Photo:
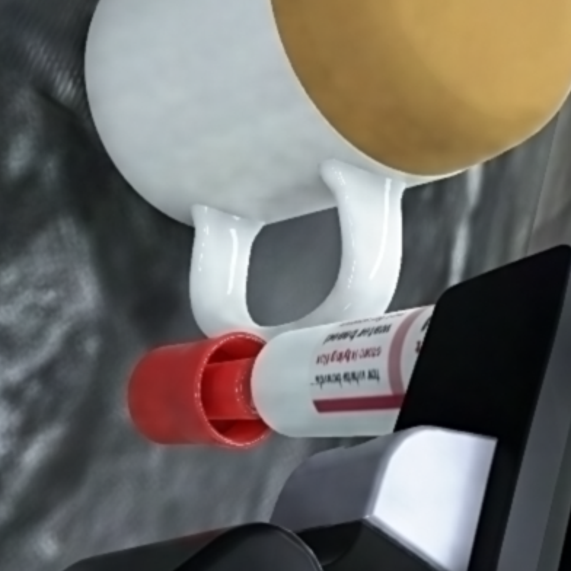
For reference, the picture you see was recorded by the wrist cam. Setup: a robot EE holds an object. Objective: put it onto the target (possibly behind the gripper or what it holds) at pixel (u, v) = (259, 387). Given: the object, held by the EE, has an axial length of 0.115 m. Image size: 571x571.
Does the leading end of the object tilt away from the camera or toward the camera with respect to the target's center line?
Away

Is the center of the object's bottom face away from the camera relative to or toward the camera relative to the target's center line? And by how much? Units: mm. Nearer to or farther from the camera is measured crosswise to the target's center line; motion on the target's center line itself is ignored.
Away, 5.8 mm

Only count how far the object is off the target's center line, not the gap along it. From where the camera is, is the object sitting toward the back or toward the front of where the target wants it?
back
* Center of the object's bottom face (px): (295, 383)
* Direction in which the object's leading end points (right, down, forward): [-0.54, 0.25, 0.80]
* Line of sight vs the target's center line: 37 degrees
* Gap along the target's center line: 2.0 mm
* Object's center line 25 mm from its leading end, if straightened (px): (400, 374)
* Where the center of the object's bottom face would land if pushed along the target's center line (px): (287, 384)
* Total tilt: 9 degrees
